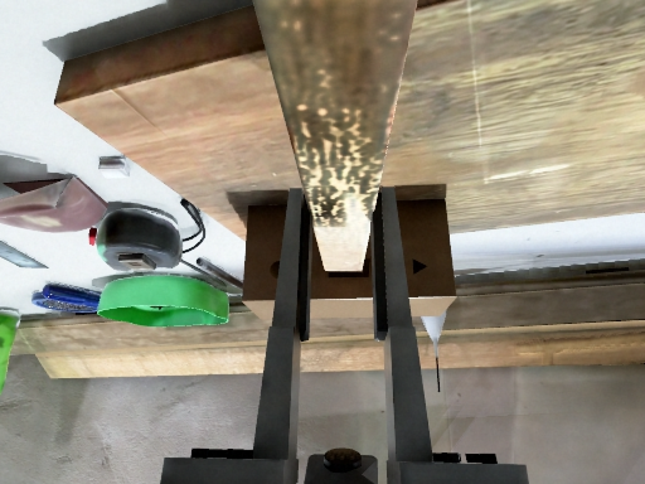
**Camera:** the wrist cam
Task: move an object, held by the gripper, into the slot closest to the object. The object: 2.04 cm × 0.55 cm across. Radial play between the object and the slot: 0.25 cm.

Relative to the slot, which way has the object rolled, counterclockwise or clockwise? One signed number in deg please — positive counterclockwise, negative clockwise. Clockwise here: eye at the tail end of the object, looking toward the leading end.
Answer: -1.2
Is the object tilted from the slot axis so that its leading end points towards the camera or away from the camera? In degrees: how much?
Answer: 7.2 degrees away
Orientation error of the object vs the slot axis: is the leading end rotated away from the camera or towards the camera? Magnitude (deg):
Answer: 7.2 degrees away
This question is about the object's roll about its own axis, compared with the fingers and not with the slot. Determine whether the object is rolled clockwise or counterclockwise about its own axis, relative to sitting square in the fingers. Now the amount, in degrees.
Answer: 0.1 degrees clockwise
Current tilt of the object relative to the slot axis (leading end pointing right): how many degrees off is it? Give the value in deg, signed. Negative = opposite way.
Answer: -0.9
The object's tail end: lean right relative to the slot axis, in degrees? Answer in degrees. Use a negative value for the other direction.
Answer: 0.9
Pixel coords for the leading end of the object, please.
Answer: (343, 266)
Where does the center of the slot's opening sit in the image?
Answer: (347, 268)
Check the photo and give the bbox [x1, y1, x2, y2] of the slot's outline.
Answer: [324, 258, 371, 277]
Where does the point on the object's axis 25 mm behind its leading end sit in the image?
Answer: (343, 256)
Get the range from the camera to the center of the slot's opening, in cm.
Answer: 24.4 cm
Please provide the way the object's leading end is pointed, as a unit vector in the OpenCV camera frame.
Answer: [0.05, 0.24, 0.97]
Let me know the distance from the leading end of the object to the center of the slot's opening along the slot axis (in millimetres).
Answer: 4.4
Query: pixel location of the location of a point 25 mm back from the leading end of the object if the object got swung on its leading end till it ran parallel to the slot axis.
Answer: (341, 250)
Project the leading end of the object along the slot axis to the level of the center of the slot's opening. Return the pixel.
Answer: (343, 268)
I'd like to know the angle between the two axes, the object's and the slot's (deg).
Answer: 7.3
